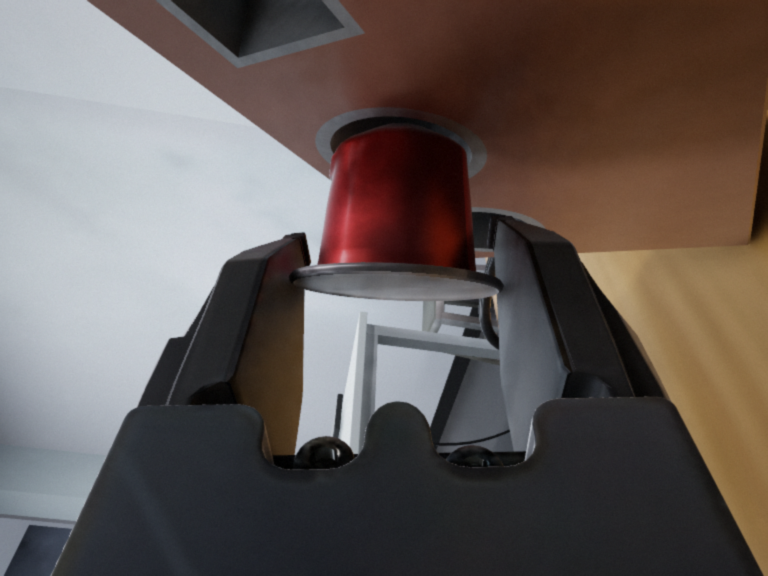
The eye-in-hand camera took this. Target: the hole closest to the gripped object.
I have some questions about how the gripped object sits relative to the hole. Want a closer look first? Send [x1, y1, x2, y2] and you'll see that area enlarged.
[150, 0, 560, 410]
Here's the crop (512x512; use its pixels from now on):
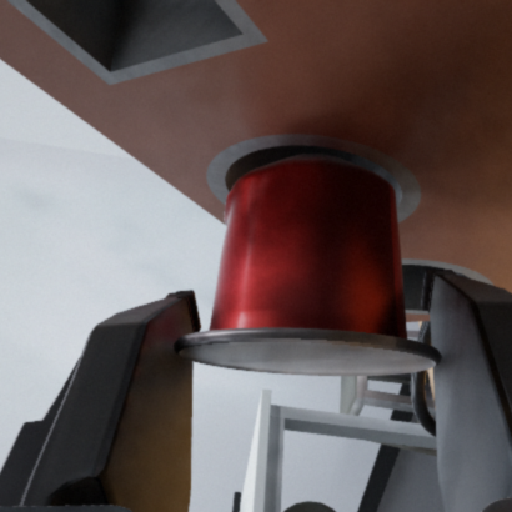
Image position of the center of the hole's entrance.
(312, 191)
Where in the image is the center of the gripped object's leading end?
(315, 169)
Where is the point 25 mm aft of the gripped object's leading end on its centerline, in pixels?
(307, 339)
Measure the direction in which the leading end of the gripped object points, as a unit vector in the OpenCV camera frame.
[0.05, -0.99, 0.13]
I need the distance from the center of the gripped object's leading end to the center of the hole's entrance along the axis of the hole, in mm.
2 mm
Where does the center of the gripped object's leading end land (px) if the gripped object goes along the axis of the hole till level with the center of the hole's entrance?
(316, 157)
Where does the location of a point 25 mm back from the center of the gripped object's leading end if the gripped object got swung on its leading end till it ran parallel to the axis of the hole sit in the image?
(296, 334)
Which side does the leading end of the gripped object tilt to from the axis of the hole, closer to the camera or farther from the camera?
Closer
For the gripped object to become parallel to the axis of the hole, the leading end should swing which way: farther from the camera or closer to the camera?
Farther
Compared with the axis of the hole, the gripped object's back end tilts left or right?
Right
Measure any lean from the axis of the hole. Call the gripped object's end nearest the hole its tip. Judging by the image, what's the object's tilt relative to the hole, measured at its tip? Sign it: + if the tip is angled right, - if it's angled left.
-3.7°
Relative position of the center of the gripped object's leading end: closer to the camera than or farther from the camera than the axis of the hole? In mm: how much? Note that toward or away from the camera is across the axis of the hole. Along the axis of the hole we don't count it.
Closer, 11 mm
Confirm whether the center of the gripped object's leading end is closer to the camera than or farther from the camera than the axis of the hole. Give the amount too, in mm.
Closer, 11 mm
